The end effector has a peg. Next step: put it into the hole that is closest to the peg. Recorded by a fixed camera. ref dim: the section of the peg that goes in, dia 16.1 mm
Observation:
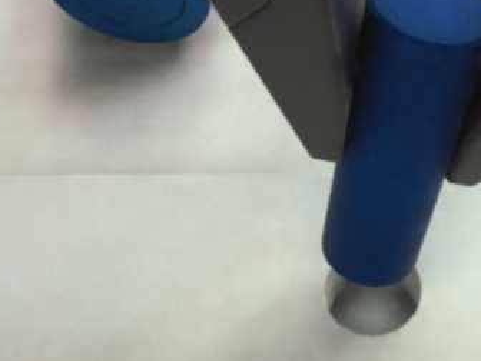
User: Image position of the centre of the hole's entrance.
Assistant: x=372, y=289
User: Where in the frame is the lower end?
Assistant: x=369, y=249
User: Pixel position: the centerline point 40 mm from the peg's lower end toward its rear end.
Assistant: x=417, y=62
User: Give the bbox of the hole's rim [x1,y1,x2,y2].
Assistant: [324, 246, 421, 335]
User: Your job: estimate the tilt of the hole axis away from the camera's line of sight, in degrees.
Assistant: 23 deg
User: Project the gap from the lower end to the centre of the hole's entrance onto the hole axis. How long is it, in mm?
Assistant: 12.7 mm
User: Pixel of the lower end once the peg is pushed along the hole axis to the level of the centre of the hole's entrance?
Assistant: x=370, y=280
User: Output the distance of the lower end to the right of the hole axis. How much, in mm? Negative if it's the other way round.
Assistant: -0.3
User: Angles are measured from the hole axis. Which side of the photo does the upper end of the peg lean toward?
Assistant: The right.
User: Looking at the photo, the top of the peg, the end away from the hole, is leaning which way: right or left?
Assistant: right
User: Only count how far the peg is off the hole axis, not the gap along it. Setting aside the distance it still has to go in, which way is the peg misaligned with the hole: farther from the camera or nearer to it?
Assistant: Farther
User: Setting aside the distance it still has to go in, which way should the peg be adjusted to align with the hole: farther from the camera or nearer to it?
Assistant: Nearer
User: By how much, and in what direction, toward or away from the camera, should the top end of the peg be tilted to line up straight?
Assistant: 11° toward the camera
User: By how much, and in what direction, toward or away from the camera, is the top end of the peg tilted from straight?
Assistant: 11° away from the camera
